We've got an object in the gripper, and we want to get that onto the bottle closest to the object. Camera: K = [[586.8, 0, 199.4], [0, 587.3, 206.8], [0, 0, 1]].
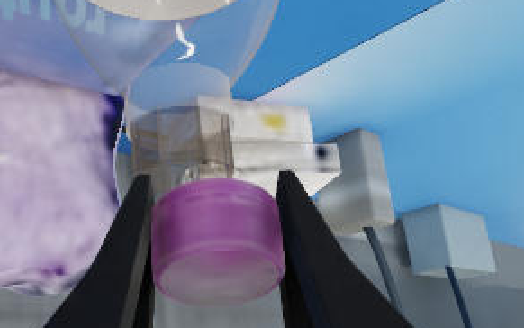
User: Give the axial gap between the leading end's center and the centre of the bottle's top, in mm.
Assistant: 9.4
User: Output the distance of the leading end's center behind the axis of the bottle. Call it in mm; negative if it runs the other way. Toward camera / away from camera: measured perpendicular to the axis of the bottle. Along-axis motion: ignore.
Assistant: 3.3
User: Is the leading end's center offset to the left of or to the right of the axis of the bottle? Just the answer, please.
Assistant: Right
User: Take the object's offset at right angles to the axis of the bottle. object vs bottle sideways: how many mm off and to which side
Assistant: 6.1 mm, right
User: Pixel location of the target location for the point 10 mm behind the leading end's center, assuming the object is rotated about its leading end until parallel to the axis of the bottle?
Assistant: (218, 258)
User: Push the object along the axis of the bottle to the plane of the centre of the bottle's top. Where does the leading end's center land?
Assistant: (210, 178)
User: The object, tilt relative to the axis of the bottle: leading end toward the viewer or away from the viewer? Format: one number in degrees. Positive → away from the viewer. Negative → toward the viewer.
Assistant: 19
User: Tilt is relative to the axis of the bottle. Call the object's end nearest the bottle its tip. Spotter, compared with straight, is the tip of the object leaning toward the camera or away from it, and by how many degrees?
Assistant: Away from the camera, 19°
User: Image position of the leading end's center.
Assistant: (214, 216)
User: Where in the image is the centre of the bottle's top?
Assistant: (184, 176)
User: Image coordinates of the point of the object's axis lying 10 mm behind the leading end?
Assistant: (217, 253)
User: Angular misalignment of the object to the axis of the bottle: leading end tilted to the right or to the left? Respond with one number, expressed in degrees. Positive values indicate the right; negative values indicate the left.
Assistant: 2
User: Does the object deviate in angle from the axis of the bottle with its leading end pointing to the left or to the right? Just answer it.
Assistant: Right
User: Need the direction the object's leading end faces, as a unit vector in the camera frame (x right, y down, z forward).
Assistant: [-0.05, -0.82, 0.58]
